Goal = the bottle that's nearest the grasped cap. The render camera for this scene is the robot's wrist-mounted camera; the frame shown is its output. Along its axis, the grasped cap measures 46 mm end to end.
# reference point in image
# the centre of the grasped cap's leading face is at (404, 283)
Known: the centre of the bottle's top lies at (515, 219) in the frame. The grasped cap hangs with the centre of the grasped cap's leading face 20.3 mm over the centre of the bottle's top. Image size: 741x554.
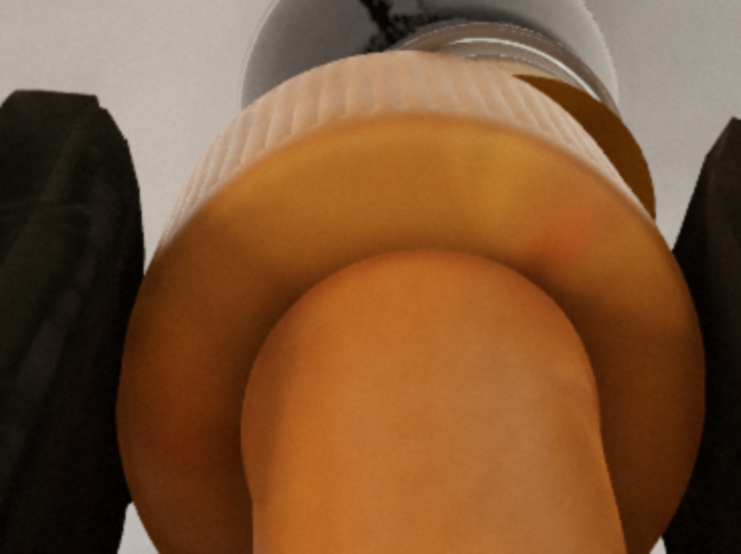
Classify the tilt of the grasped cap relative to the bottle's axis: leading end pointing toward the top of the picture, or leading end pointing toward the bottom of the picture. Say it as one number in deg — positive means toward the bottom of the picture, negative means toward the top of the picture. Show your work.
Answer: Leading end at (404, 283)
30 mm back along its center line: (436, 524)
If it were straight, that would be at (465, 499)
The difference has a component of 24.1 px toward the bottom of the picture
At about 23.84 px/mm, that's 24.1 / 23.84 = 1.0 mm
Its rear end leans asin(1.0 / 30) = 2° that way, so its leading end points toward the top of the picture
=> -2
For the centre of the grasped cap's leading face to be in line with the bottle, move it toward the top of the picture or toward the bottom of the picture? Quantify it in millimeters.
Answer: 0.9 mm down
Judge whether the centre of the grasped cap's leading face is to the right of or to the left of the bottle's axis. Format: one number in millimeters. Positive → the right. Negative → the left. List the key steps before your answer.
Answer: Leading end at (404, 283), bottle at (515, 219)
Gap along the axis ≈ 20.3 mm
Pushed straight on, it lands at (384, 214)
Its miss has a component of 130.8 px to the left
Scale that way ≈ 11.63 px/mm
Offset = 130.8 / 11.63 = 11.2 mm
=> -11.2
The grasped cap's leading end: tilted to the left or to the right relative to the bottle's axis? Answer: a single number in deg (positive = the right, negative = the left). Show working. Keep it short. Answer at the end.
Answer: Leading end at (404, 283)
30 mm back along its center line: (436, 524)
If it were straight, that would be at (465, 499)
The difference has a component of 29.3 px to the left
At about 24.89 px/mm, that's 29.3 / 24.89 = 1.2 mm
Its rear end leans asin(1.2 / 30) = 2° that way, so its leading end points to the right
=> 2
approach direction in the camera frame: [-0.16, -0.10, 0.98]
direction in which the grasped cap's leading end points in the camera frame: [-0.12, -0.13, 0.98]
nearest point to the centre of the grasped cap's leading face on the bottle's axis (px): (568, 288)
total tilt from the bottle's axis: 3°
